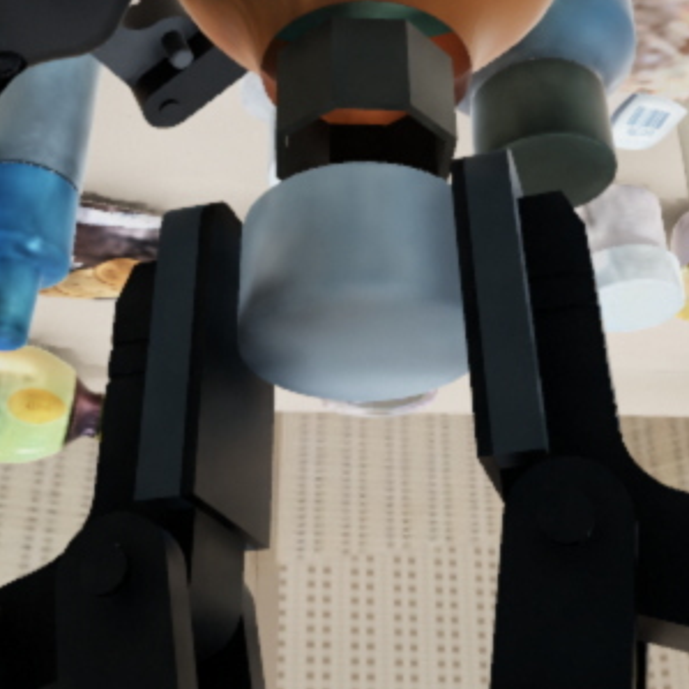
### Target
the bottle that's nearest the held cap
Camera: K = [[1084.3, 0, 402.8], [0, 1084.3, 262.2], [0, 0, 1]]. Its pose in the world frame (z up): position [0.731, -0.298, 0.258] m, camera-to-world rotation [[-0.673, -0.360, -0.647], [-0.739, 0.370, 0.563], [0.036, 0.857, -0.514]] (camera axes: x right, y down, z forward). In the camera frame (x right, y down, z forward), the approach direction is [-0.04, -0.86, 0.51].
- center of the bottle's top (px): (364, 159)
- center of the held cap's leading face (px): (362, 229)
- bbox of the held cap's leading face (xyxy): [242, 158, 480, 288]
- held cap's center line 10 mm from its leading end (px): (363, 299)
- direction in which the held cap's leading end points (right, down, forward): [-0.04, -0.85, 0.52]
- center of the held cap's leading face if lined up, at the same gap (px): (366, 218)
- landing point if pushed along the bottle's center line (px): (360, 170)
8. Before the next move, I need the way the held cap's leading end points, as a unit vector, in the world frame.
[0.00, 0.01, -1.00]
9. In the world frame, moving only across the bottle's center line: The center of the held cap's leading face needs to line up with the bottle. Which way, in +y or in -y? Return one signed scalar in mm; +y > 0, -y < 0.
-2.0
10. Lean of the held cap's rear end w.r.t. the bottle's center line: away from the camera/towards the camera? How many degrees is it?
0°
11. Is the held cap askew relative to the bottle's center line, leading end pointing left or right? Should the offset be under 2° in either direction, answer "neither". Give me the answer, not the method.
neither
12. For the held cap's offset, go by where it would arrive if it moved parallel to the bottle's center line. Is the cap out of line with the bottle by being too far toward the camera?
No
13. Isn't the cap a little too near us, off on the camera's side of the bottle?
No
